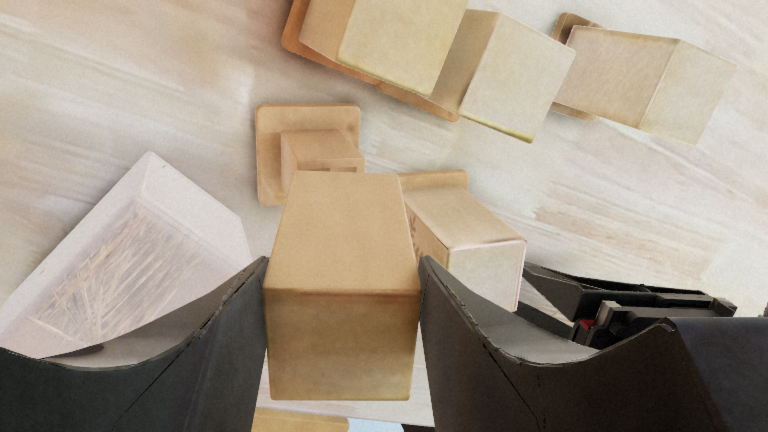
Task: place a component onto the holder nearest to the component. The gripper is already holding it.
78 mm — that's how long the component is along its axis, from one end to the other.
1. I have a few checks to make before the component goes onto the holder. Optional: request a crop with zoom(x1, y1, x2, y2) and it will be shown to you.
zoom(270, 150, 550, 430)
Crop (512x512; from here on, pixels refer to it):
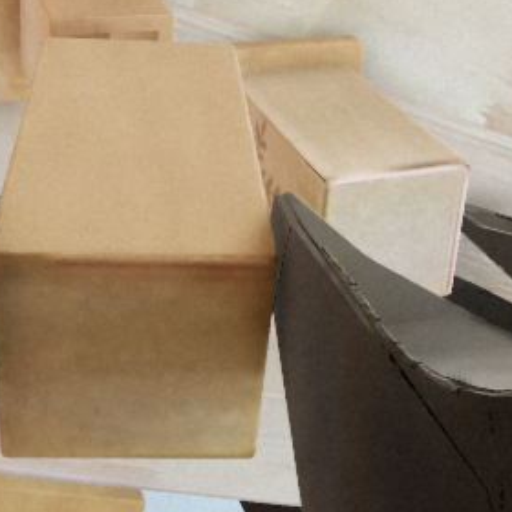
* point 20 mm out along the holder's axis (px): (132, 105)
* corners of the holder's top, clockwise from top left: (49, 17), (176, 12), (170, 126), (49, 135)
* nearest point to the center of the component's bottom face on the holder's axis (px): (138, 114)
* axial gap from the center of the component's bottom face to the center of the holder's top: 25.1 mm
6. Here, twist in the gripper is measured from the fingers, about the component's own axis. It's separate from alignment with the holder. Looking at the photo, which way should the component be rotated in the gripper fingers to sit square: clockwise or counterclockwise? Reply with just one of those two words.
counterclockwise
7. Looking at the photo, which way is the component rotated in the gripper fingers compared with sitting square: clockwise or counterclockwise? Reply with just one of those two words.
clockwise
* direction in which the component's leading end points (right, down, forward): [-0.06, -0.47, 0.88]
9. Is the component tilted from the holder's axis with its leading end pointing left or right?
right
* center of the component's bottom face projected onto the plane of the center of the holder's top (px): (112, 84)
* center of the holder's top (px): (113, 74)
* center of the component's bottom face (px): (137, 125)
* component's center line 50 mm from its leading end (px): (134, 257)
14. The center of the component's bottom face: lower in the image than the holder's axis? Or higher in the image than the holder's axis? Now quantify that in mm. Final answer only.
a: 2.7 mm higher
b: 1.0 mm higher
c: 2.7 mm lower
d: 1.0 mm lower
c
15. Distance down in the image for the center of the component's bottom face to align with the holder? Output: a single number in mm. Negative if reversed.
-2.7
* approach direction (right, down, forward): [-0.32, -0.40, 0.86]
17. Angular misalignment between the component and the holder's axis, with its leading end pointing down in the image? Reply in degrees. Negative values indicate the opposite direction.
-3
